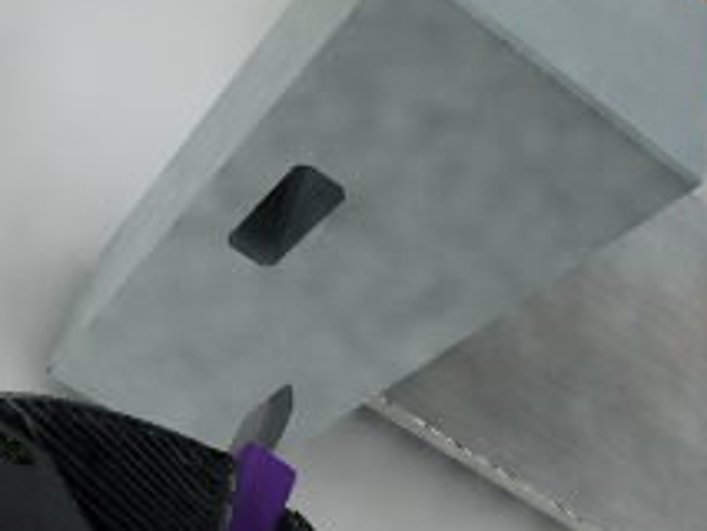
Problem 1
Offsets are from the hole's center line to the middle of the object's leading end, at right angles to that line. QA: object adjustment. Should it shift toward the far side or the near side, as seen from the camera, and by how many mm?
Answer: Near side, 2.3 mm
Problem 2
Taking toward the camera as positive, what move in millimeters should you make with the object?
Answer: 2.3 mm
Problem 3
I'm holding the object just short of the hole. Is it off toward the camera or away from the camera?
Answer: It's off away from the camera.
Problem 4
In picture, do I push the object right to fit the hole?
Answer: No
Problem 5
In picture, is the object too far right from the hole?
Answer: Yes
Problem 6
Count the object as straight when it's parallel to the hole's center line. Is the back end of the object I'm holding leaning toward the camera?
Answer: Yes.
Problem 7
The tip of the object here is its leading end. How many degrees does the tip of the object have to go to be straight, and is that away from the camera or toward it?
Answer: 4°, toward the camera
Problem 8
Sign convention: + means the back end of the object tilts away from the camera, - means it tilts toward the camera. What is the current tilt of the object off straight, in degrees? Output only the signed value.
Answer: -4
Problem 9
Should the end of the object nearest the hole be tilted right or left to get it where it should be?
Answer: left
